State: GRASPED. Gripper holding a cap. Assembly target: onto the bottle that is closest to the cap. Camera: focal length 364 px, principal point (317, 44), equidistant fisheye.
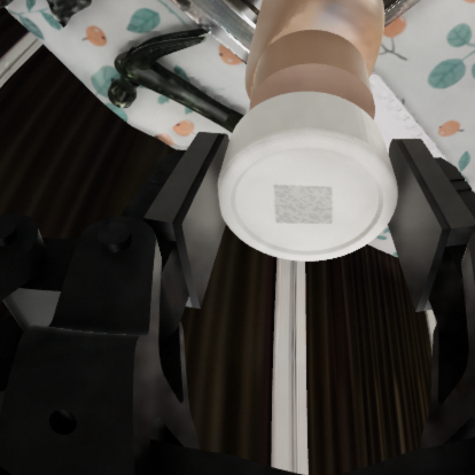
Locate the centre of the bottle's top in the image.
(312, 116)

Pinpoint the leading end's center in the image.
(306, 161)

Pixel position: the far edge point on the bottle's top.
(312, 157)

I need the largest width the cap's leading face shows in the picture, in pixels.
158 px

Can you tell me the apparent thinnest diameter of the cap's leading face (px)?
125 px

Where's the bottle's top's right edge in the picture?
(375, 114)

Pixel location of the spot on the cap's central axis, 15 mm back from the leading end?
(307, 200)

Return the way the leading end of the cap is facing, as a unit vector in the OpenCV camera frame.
[-0.03, -0.32, 0.95]

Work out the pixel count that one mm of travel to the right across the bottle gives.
3.5

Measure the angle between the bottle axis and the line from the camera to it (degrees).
43°

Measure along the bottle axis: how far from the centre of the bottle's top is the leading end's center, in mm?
15.9 mm

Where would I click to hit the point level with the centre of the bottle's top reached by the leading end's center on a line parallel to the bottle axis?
(306, 119)

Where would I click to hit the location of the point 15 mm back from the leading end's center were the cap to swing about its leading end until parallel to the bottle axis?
(307, 209)

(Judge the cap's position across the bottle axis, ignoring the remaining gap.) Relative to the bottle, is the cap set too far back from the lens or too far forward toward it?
Too far back from the lens, 1.5 mm.

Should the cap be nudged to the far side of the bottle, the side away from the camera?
No

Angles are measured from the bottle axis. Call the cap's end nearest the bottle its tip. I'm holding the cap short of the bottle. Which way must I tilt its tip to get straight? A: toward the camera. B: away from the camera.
A

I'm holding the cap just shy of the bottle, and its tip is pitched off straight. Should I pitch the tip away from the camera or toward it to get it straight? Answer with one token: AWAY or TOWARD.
TOWARD

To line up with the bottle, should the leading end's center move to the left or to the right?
right

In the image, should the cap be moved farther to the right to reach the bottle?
Yes
